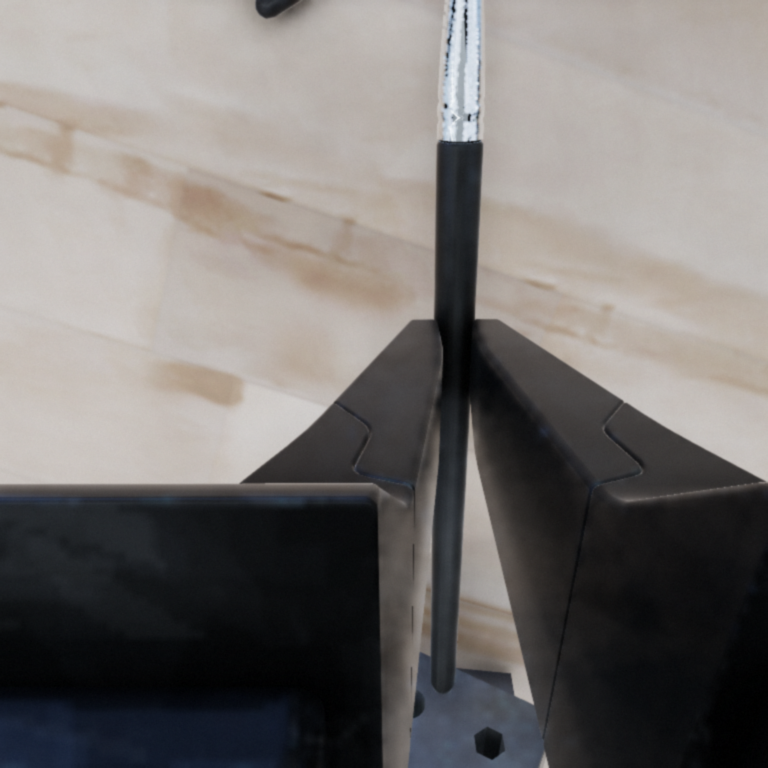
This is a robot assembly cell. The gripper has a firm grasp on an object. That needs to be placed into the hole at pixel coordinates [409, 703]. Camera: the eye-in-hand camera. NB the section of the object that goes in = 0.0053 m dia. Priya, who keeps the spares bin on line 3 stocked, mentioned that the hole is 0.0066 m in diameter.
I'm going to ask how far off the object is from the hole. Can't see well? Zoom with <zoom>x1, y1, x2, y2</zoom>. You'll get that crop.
<zoom>350, 578, 540, 768</zoom>
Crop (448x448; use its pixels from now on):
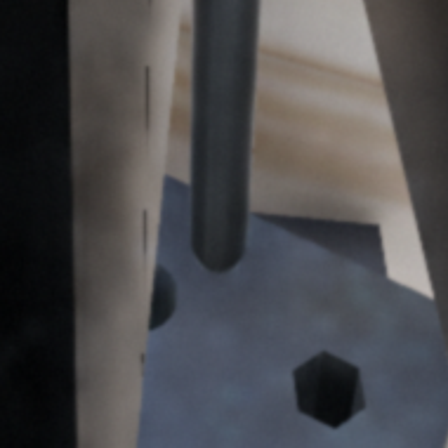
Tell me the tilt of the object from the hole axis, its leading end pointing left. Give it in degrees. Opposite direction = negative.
-1
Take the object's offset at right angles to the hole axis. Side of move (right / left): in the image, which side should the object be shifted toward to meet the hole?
Left
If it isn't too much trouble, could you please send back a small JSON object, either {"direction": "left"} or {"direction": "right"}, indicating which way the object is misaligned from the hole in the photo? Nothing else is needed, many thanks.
{"direction": "right"}
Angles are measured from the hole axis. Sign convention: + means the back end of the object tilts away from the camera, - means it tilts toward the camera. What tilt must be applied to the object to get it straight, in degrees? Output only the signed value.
-11
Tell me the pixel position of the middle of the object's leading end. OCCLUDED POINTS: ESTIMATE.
(218, 261)
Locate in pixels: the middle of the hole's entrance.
(140, 294)
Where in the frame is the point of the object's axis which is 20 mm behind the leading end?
(223, 86)
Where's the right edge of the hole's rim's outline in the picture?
(177, 297)
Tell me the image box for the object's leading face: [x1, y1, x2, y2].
[192, 240, 243, 283]
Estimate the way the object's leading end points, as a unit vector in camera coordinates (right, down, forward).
[0.02, 0.89, 0.45]
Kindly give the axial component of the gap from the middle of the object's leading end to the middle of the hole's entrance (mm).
6.9 mm
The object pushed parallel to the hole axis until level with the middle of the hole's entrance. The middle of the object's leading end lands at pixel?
(215, 303)
